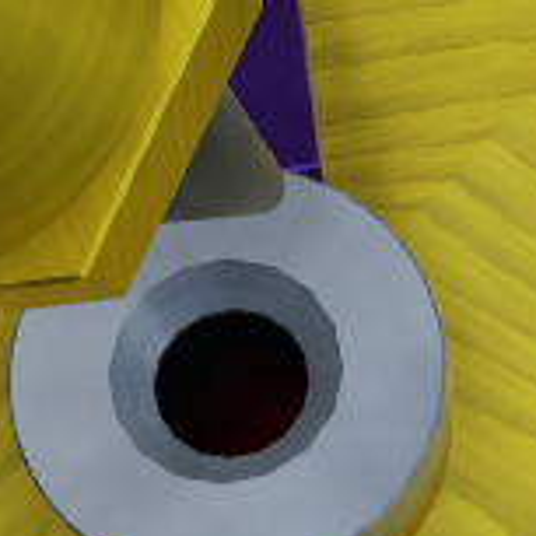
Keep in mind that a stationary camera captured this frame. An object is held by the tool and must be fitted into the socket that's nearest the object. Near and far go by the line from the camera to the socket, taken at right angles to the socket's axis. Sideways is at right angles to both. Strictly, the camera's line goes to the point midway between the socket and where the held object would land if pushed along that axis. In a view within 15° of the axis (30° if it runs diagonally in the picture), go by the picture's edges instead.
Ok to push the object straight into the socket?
No. Swing the object's top 20° right, pivoting on its lower end. Shift the object 6.8 mm left and 4.7 mm closer to the camera. Then guide it straight in.

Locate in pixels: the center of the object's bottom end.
(260, 187)

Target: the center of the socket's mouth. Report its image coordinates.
(225, 370)

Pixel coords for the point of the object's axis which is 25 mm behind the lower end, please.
(60, 86)

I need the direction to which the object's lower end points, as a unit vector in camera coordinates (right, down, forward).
[0.39, 0.10, 0.92]

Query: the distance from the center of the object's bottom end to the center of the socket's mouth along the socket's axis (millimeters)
15.5 mm

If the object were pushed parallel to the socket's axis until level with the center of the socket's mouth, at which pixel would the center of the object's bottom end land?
(292, 272)

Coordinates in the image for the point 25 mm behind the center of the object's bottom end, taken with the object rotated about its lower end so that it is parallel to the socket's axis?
(198, 23)
